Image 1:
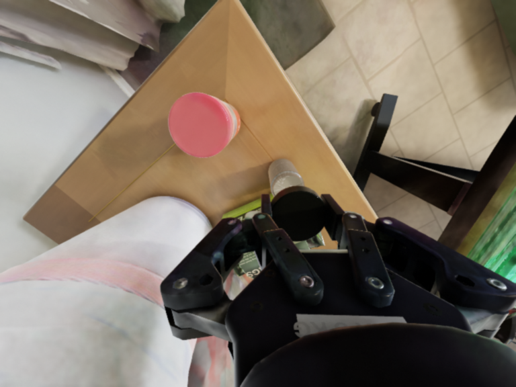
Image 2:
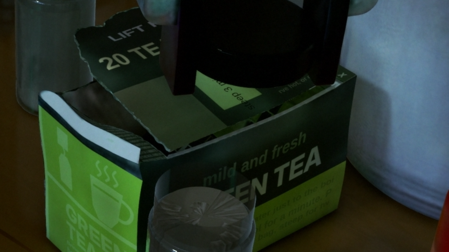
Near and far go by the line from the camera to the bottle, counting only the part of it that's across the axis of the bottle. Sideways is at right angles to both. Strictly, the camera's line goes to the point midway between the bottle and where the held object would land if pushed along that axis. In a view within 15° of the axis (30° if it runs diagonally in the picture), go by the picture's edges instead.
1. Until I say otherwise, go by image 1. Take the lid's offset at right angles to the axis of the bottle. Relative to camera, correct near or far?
Far
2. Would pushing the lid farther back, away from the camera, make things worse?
No
